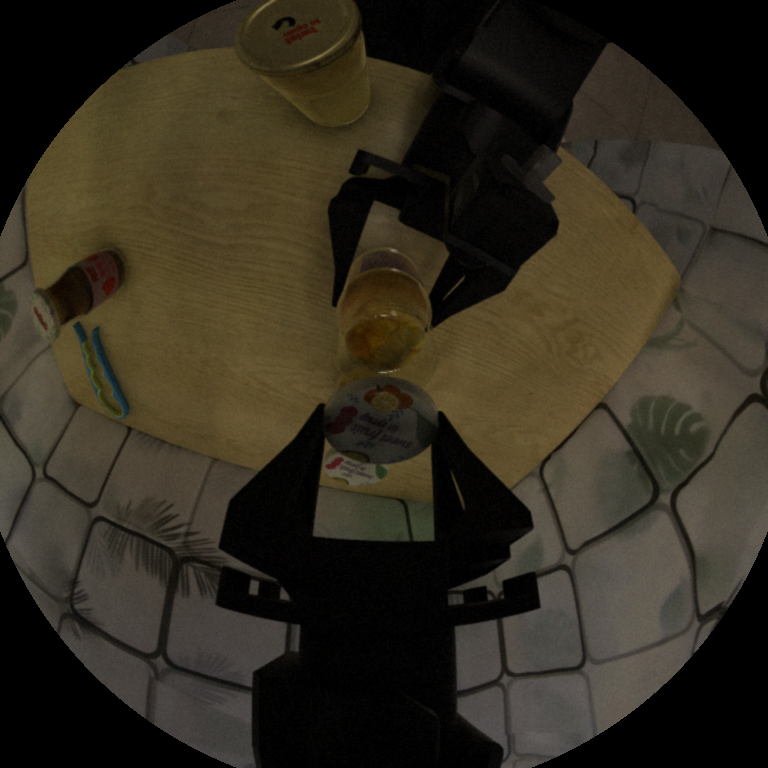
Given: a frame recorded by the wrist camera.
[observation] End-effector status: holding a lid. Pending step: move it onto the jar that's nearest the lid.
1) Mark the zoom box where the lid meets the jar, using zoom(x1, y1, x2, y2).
zoom(270, 260, 540, 530)
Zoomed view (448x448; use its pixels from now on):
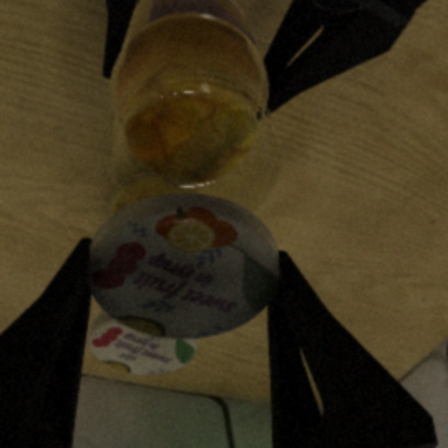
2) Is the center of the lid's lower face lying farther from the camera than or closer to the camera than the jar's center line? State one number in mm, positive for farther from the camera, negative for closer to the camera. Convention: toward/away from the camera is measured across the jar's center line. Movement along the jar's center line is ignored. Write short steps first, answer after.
Leading end at x=183, y=266, jar at x=191, y=169
Gap along the axis ≈ 13.9 mm
Pushed straight on, it lands at x=183, y=236
Its miss has a component of 66.1 px farther from the camera
Scale that way ≈ 2.46 px/mm
Offset = 66.1 / 2.46 = 26.9 mm
So: 26.9
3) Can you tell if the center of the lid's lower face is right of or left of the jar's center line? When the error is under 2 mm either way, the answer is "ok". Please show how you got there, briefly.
Leading end at x=183, y=266, jar at x=191, y=169
Gap along the axis ≈ 13.9 mm
Pushed straight on, it lands at x=183, y=236
Its miss has a component of 9.9 px left
Scale that way ≈ 3.18 px/mm
Offset = 9.9 / 3.18 = 3.1 mm
So: left
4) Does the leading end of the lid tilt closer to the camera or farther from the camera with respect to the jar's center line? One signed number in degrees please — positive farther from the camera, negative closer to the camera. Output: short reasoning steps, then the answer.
If it were straight, the lid would be seen about 47° from end-on
It's seen about 47° from end-on
Its rear end leans 47 - 47 = 0°
So: 0
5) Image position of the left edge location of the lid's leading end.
x=89, y=267
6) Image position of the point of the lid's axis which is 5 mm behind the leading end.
x=183, y=278
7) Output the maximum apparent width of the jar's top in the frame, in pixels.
180 px
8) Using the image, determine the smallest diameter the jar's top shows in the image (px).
147 px
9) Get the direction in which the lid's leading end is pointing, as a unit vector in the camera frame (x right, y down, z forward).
[-0.01, -0.64, 0.77]
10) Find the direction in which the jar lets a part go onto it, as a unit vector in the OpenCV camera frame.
[-0.02, -0.64, 0.77]
